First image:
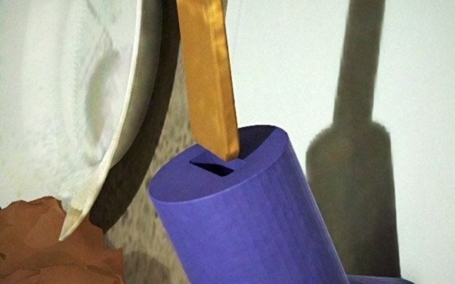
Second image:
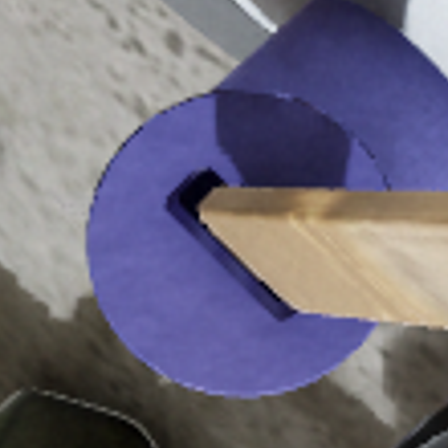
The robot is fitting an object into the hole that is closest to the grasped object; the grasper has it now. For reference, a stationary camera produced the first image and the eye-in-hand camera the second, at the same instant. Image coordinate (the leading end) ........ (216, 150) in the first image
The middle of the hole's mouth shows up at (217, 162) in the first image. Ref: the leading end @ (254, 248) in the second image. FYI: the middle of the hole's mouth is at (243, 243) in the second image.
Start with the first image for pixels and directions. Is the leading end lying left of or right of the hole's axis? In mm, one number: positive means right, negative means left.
1.4
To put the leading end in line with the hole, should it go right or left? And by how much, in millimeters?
left, 1.4 mm
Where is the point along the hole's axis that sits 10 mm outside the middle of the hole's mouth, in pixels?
(205, 136)
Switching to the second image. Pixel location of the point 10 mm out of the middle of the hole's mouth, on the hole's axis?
(241, 246)
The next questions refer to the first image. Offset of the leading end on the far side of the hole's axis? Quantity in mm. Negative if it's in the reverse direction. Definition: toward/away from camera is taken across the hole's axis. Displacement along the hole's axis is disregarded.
-1.4
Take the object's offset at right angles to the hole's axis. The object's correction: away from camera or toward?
Away from the camera.
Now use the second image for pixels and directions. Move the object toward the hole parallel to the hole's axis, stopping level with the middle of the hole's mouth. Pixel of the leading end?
(254, 247)
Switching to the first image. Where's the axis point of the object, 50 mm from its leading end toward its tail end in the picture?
(199, 7)
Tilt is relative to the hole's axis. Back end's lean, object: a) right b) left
a
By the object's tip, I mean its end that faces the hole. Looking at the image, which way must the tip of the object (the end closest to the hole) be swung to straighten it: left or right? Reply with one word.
right
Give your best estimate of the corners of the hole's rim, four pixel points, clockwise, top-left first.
(187, 162), (211, 147), (248, 162), (223, 177)
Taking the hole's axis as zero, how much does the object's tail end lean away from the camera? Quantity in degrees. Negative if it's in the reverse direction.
-6
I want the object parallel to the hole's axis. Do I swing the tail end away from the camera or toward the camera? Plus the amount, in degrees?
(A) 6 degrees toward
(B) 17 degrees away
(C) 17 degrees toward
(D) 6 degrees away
D
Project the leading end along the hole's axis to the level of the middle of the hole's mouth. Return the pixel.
(221, 161)
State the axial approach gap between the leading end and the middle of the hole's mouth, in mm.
4.5 mm
